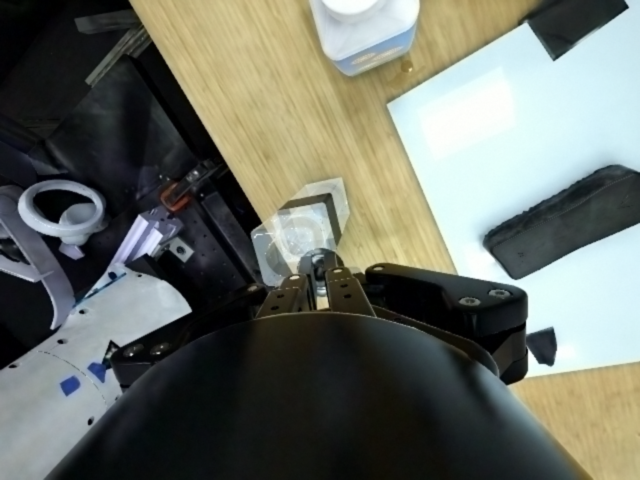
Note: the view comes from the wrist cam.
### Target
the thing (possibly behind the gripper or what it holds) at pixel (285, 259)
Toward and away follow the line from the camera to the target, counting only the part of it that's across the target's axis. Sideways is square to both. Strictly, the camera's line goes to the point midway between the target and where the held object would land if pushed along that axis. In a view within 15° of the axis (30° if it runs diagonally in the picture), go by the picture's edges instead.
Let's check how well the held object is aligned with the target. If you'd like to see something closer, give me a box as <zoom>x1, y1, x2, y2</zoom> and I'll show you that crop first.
<zoom>220, 110, 470, 360</zoom>
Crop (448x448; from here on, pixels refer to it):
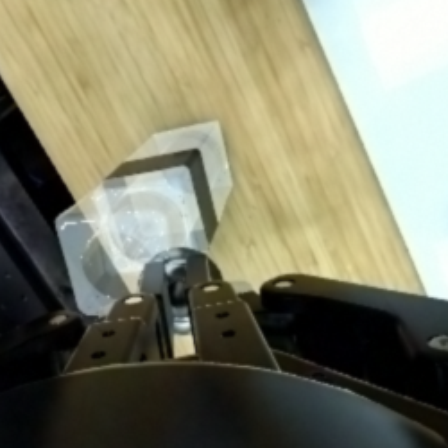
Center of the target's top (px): (118, 267)
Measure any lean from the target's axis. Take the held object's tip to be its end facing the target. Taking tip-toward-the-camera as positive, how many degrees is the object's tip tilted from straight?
-28.7 degrees
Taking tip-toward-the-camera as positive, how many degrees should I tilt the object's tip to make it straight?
28.7 degrees
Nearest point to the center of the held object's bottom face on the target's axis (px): (106, 284)
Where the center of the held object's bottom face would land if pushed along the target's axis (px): (188, 273)
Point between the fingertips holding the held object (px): (180, 288)
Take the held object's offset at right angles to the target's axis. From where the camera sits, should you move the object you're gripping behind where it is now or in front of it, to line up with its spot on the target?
Behind
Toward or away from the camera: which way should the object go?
Away from the camera
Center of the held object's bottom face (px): (180, 291)
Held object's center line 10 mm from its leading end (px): (179, 293)
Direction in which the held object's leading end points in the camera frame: [0.04, 0.03, 1.00]
